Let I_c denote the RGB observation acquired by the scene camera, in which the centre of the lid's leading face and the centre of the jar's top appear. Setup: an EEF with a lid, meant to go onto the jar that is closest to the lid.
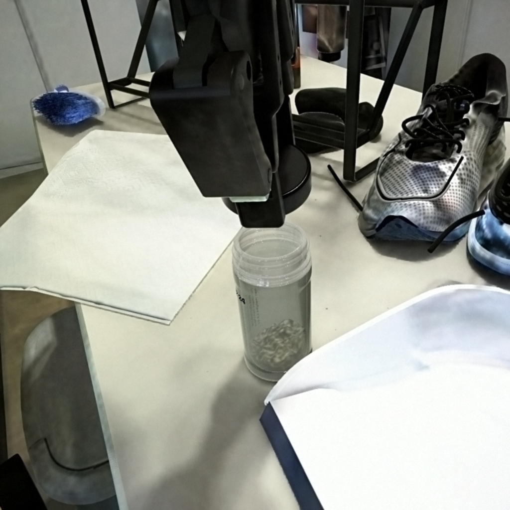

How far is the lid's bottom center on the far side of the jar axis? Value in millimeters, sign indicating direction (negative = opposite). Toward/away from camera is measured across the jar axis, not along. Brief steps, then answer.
Bottom at (265, 186), jar at (269, 238)
Gap along the axis ≈ 31.7 mm
Pushed straight on, it lands at (269, 234)
Its miss has a component of 3.5 px away from the camera
Scale that way ≈ 0.95 px/mm
Offset = 3.5 / 0.95 = 3.7 mm
Answer: 3.7
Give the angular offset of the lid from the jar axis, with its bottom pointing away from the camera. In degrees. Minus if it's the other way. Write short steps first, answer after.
Bottom at (265, 186)
10 mm back along its center line: (263, 172)
If it were straight, that would be at (264, 169)
The difference has a component of 2.2 px toward the camera
At about 0.82 px/mm, that's 2.2 / 0.82 = 2.7 mm
Its rear end leans asin(2.7 / 10) = 16° that way, so its bottom points away from the camera
Answer: 16
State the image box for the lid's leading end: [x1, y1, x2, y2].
[220, 156, 311, 219]
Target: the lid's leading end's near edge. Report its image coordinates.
(268, 219)
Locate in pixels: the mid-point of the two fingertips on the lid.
(271, 192)
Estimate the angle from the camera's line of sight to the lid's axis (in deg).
47
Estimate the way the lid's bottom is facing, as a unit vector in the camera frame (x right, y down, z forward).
[0.10, 0.62, 0.78]
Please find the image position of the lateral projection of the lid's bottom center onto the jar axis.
(266, 189)
